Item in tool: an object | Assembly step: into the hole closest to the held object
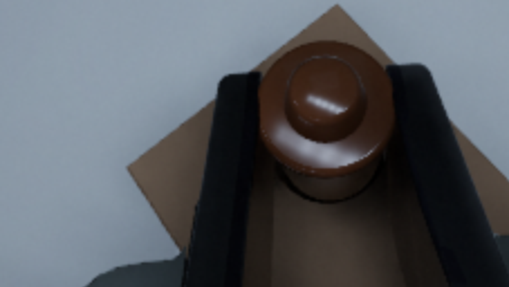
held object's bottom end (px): [330, 150]
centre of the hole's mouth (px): [328, 141]
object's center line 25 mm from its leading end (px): [325, 100]
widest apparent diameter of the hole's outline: 119 px
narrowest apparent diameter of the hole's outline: 117 px
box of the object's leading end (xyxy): [281, 103, 379, 201]
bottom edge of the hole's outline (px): [328, 203]
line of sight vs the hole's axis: 13°
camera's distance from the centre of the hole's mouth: 10.2 cm

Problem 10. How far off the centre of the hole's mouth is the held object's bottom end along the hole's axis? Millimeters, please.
Hard to tell when looking along the axis: about 0 to 4 mm. A look from the side would settle it.
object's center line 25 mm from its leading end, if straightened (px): [320, 110]
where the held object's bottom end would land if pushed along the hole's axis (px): [331, 152]

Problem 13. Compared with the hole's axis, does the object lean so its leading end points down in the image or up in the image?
down

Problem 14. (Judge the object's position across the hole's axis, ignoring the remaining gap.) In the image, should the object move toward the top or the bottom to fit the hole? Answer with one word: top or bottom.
top

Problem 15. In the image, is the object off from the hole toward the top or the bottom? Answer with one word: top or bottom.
bottom
